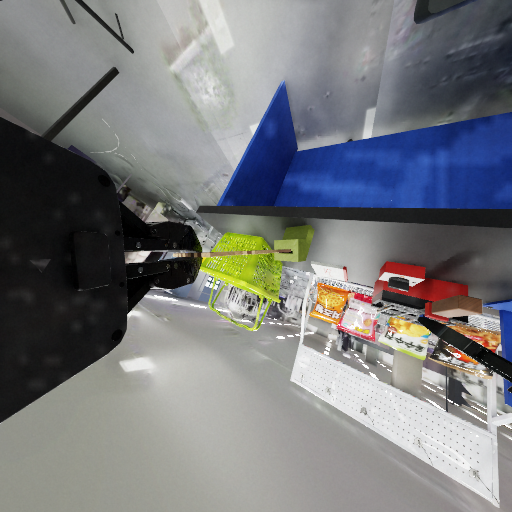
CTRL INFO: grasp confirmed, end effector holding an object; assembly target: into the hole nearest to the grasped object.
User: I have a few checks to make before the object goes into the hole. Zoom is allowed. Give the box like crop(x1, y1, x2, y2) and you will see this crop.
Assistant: crop(200, 170, 330, 300)
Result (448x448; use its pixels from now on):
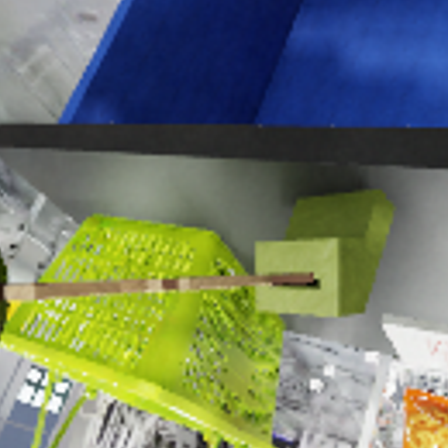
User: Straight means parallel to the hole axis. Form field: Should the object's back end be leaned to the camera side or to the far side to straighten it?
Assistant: The back end should be leaned 1.9° to the far side.
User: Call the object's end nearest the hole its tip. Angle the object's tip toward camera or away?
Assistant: toward
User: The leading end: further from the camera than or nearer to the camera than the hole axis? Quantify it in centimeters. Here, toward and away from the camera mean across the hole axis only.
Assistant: Hard to tell from this view: somewhere between 1.5 cm nearer and 0.2 cm nearer. I'd look again from closer, or from another side.
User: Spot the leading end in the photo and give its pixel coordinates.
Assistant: (268, 277)
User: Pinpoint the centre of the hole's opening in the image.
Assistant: (292, 283)
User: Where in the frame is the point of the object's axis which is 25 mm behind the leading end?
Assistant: (242, 279)
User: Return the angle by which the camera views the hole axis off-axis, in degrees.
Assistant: 38.4
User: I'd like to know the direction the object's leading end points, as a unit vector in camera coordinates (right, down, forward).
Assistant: [0.73, -0.05, 0.68]
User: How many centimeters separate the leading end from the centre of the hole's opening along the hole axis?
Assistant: Hard to tell at this size: roughly 0.5 to 4.3 cm. A closer look would help.
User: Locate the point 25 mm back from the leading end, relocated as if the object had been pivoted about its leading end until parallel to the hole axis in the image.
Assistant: (241, 279)
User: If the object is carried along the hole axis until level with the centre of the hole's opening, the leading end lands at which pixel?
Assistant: (303, 276)
